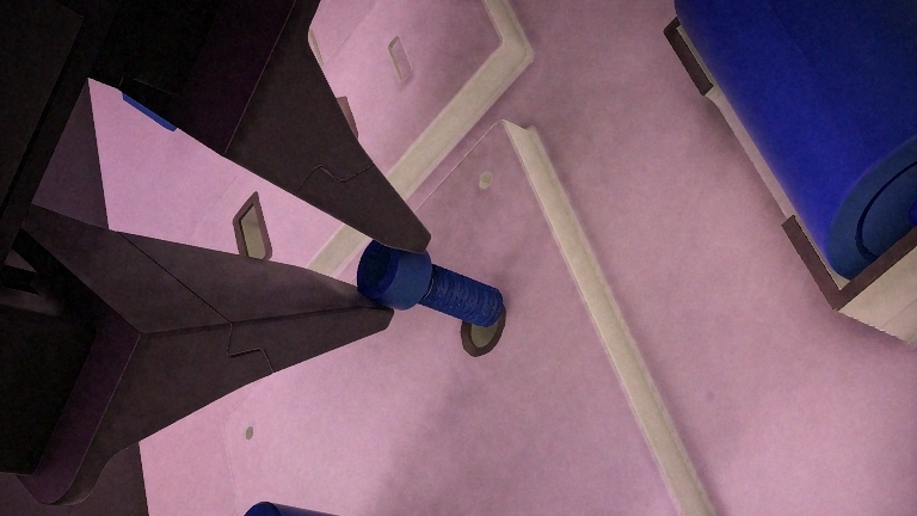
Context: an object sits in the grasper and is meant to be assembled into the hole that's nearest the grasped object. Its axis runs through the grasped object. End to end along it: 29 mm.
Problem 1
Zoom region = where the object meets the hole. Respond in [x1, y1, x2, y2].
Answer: [390, 220, 580, 410]
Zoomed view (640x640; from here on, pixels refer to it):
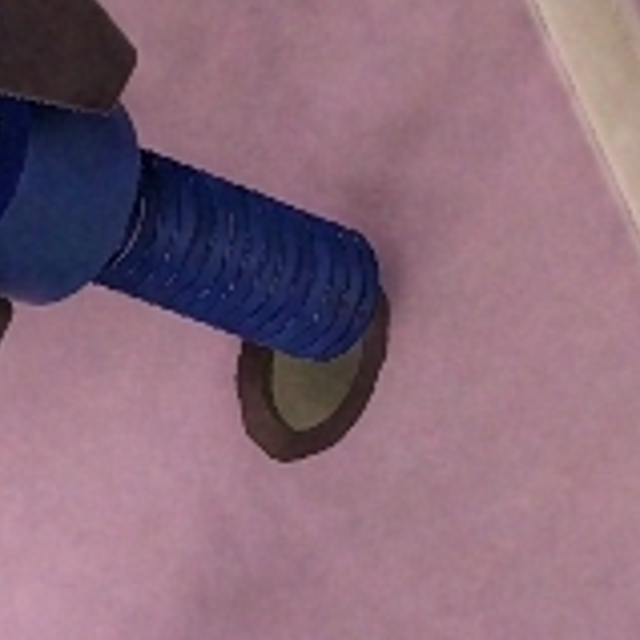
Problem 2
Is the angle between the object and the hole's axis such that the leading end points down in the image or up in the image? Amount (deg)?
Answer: 0°
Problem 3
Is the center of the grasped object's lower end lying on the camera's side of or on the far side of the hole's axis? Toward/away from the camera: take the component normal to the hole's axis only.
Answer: Camera's side
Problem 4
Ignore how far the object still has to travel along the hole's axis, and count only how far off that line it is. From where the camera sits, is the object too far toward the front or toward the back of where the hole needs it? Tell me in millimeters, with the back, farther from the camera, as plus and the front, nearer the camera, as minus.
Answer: -1.2 mm
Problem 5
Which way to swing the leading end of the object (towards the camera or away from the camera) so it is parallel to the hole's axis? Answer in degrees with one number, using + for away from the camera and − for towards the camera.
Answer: 0
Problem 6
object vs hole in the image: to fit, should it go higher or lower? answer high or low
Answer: low
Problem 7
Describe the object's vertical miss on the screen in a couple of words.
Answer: Too far up
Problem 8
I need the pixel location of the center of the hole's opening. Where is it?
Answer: [310, 356]
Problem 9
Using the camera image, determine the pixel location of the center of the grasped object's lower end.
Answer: [331, 295]
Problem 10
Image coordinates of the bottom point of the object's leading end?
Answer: [308, 363]
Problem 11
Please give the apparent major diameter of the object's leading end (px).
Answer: 140
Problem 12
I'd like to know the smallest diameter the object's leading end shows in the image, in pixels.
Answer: 90
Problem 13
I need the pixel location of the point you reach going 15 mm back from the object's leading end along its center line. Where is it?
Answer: [138, 228]
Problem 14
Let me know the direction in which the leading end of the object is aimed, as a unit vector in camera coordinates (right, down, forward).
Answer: [0.74, 0.28, 0.61]
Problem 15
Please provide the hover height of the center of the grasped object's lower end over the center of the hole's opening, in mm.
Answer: 1.0
